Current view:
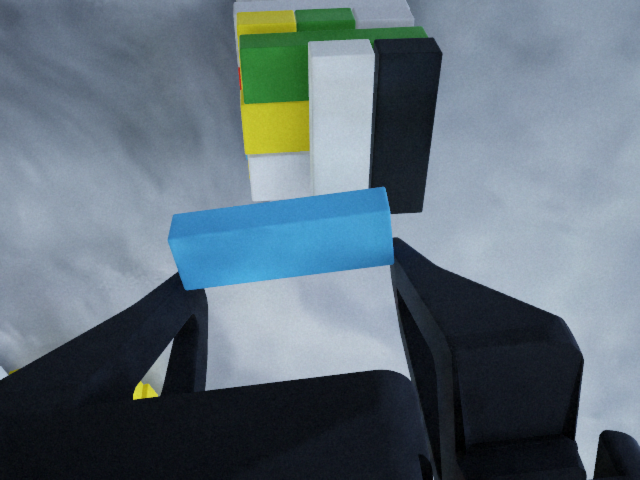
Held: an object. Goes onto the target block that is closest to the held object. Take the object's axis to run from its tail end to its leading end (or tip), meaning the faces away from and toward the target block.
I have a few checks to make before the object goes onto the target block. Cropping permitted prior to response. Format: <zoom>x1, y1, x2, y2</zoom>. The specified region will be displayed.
<zoom>60, 60, 360, 360</zoom>
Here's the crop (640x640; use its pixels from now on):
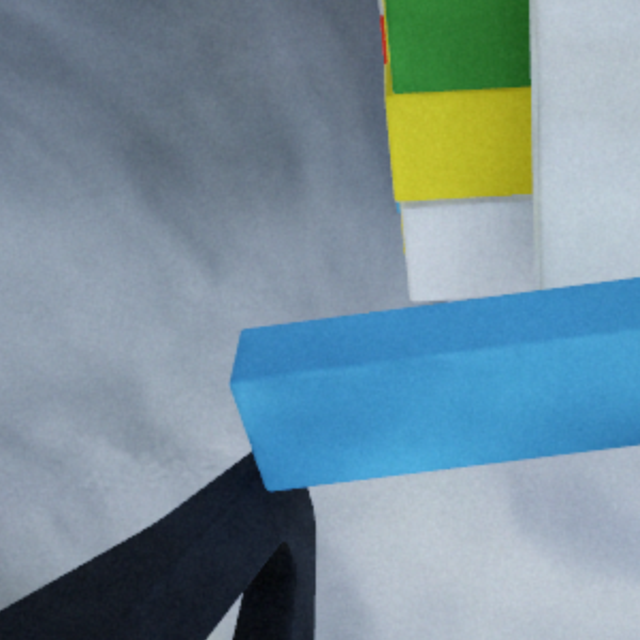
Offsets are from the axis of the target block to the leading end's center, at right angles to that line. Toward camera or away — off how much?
4.5 mm away from the camera.
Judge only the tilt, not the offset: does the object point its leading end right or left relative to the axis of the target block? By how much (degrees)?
right, 3 degrees
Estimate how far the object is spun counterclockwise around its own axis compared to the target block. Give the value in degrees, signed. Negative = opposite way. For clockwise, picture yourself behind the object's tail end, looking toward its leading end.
+6
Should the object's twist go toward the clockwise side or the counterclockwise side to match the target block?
clockwise
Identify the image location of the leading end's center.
(476, 354)
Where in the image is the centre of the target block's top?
(460, 147)
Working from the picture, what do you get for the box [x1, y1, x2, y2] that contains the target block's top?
[381, 86, 535, 206]
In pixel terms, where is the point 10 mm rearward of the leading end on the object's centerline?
(476, 410)
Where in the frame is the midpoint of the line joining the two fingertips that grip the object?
(502, 450)
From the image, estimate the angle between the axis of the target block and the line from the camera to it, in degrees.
30 degrees
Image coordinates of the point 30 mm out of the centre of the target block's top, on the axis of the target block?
(472, 276)
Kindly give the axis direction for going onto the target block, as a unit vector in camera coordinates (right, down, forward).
[-0.10, -0.63, 0.77]
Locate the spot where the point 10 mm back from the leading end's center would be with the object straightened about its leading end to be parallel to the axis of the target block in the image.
(481, 411)
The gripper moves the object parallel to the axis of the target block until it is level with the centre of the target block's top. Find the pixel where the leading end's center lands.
(460, 177)
